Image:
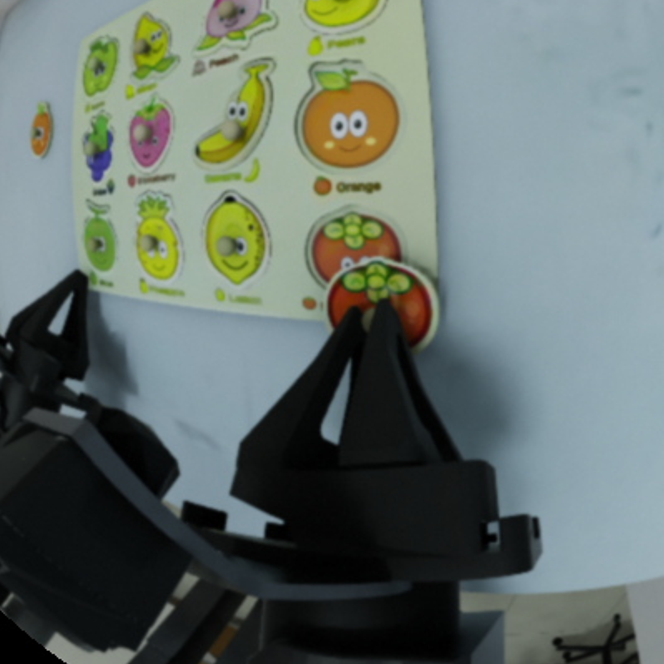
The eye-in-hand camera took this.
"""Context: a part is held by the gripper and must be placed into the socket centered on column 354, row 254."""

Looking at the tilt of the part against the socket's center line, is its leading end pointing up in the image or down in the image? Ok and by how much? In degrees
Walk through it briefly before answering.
Leading end at (379, 309)
10 mm back along its center line: (372, 314)
If it were straight, that would be at (374, 317)
The difference has a component of 2.4 px up in the image
At about 2.21 px/mm, that's 2.4 / 2.21 = 1.1 mm
Its back end leans asin(1.1 / 10) = 6° that way, so its leading end points down in the image
Answer: 6° down
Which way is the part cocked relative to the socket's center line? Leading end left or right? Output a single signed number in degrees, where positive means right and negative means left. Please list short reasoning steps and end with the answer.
Leading end at (379, 309)
10 mm back along its center line: (372, 314)
If it were straight, that would be at (374, 317)
The difference has a component of 1.8 px left
At about 2.32 px/mm, that's 1.8 / 2.32 = 0.8 mm
Its back end leans asin(0.8 / 10) = 5° that way, so its leading end points right
Answer: +5
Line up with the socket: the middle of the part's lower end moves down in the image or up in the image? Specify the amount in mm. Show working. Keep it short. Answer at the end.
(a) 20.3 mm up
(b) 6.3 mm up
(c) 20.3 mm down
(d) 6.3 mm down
Leading end at (379, 309), socket at (354, 254)
Gap along the axis ≈ 21.3 mm
Pushed straight in, it lands at (389, 296)
Its miss has a component of 39.4 px down in the image
Scale that way ≈ 1.94 px/mm
Offset = 39.4 / 1.94 = 20.3 mm
Answer: a
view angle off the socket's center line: 20°
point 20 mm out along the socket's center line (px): (341, 262)
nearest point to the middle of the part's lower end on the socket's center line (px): (340, 263)
